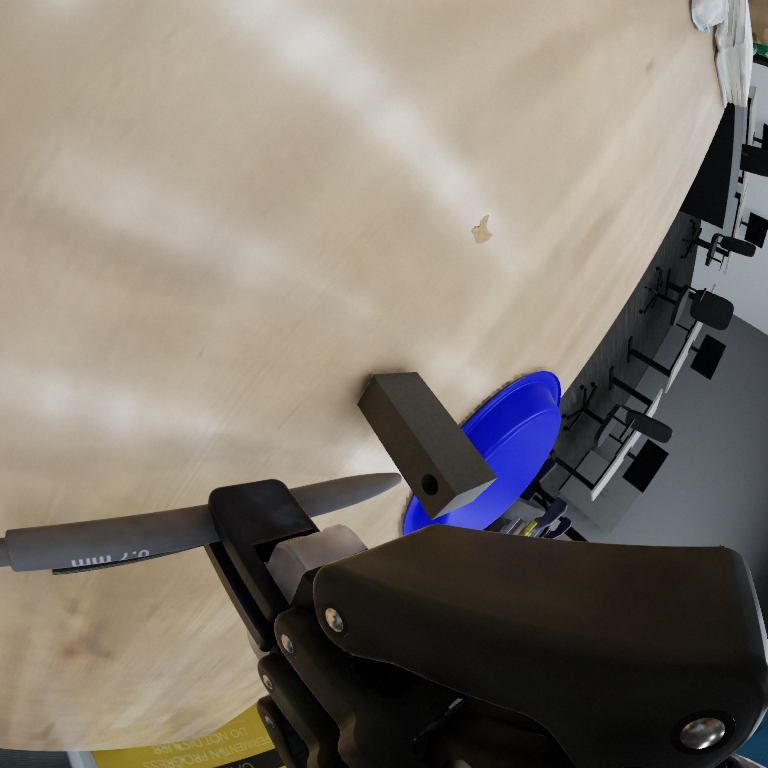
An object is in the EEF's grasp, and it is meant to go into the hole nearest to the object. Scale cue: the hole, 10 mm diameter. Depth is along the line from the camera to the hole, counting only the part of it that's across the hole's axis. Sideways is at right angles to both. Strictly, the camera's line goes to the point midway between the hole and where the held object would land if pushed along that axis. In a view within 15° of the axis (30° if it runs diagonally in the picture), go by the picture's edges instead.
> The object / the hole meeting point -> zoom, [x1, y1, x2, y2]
[310, 360, 460, 510]
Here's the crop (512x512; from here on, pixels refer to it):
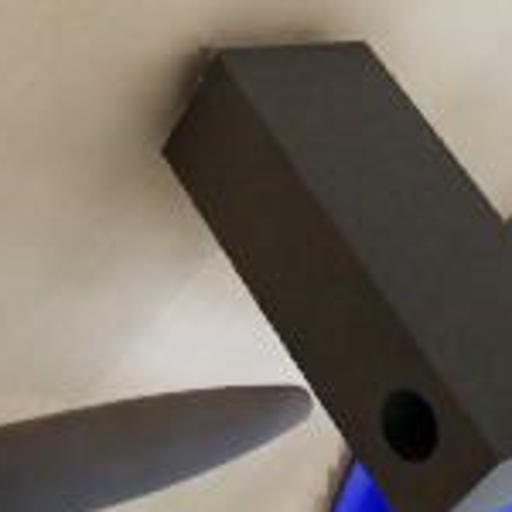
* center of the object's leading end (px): (302, 402)
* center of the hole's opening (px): (409, 425)
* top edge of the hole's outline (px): (397, 389)
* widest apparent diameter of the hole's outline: 77 px
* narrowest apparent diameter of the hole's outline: 53 px
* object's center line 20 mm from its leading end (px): (178, 437)
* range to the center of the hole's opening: 16.9 cm
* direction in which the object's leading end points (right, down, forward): [0.66, 0.00, 0.76]
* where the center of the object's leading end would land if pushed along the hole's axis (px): (434, 361)
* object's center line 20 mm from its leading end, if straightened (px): (159, 442)

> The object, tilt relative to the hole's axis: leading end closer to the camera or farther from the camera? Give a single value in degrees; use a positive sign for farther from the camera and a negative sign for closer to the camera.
10

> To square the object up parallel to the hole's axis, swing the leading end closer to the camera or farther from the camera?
closer

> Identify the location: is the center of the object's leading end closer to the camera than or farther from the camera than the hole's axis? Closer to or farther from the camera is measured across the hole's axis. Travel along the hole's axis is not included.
closer

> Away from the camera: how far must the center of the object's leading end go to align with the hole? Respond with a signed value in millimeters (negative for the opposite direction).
8
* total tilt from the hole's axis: 10 degrees
